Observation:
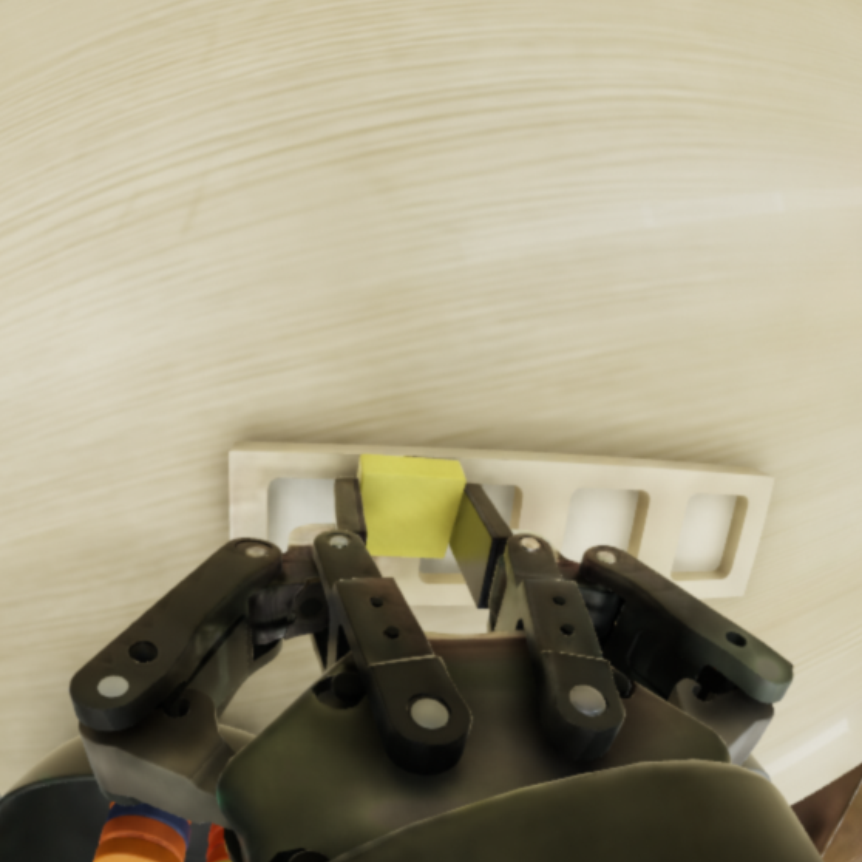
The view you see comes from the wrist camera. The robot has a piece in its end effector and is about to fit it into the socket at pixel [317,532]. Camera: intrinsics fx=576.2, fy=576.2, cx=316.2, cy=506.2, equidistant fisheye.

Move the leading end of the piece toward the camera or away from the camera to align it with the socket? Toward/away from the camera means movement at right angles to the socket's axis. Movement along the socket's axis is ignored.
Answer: away
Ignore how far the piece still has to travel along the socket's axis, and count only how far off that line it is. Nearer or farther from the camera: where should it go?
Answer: farther
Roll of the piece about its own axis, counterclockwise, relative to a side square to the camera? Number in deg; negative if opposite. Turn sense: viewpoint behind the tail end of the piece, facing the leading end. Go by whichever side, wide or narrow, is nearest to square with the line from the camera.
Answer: -19
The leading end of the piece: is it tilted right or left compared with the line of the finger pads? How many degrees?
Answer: 0°
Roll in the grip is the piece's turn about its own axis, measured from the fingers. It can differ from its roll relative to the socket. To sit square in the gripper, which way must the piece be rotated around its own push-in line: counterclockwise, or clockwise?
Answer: It must be rotated counterclockwise, by 2 degrees.
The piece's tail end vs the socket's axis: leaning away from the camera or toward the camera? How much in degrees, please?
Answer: away, 19°
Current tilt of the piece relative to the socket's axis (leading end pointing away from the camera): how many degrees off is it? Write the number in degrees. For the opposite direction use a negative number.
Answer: -19
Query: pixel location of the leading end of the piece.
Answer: (402, 497)
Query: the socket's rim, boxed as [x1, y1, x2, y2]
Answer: [266, 477, 372, 583]
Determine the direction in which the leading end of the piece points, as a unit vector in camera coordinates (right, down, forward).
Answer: [-0.01, -0.61, 0.79]
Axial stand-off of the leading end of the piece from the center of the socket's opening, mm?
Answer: 7.0 mm
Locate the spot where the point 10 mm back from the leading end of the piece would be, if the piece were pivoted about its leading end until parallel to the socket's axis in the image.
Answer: (407, 508)
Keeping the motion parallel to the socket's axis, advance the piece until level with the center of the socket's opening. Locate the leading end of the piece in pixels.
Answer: (399, 490)
